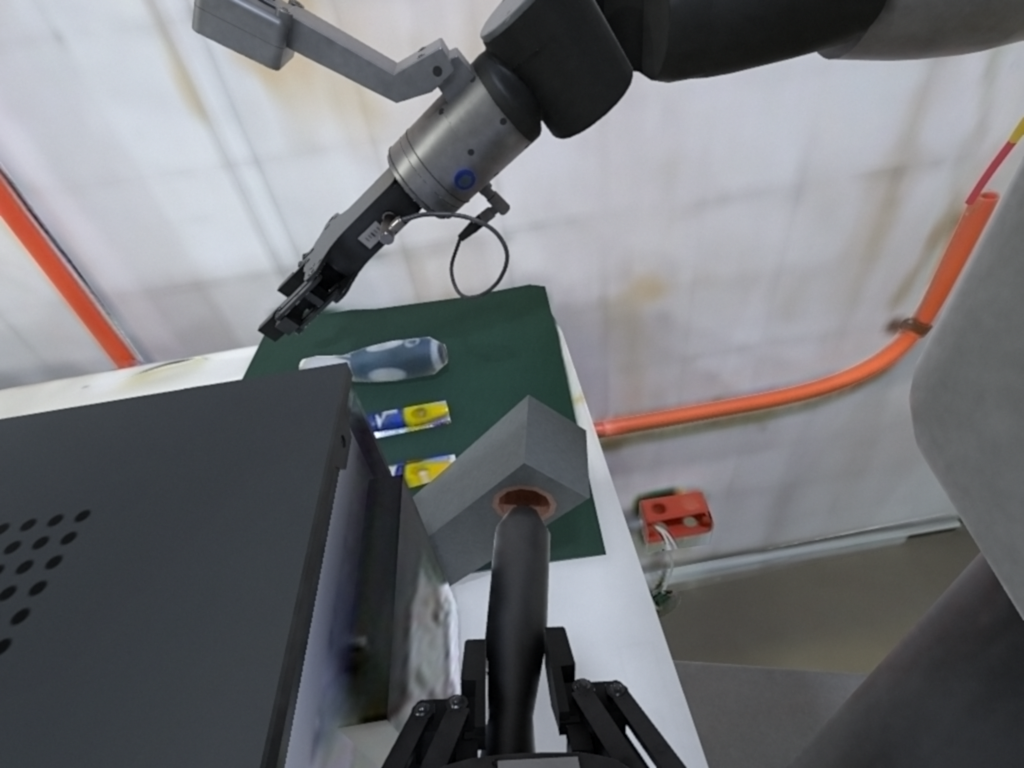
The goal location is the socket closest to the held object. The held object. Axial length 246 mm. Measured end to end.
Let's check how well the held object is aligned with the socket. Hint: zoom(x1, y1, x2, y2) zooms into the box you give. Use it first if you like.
zoom(420, 430, 680, 690)
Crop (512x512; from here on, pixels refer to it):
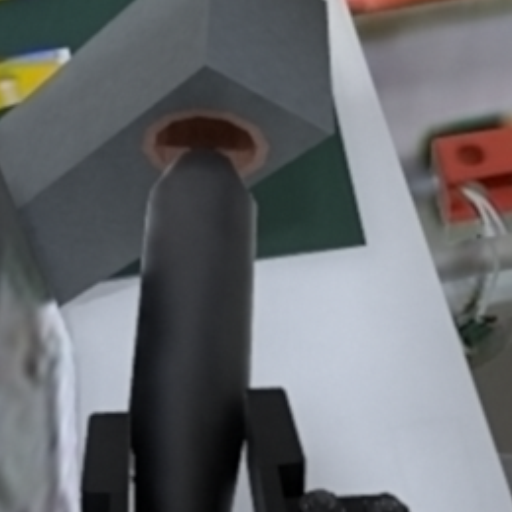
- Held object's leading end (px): (204, 166)
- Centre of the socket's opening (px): (205, 147)
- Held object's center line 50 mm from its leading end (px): (190, 392)
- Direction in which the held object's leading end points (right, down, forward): [0.07, -0.66, 0.75]
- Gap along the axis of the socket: 9 mm
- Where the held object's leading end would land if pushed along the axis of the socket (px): (206, 134)
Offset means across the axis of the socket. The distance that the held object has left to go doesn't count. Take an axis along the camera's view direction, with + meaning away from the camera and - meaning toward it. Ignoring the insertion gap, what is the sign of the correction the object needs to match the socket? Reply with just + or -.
+
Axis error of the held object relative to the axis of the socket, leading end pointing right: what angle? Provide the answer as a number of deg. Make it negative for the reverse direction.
0
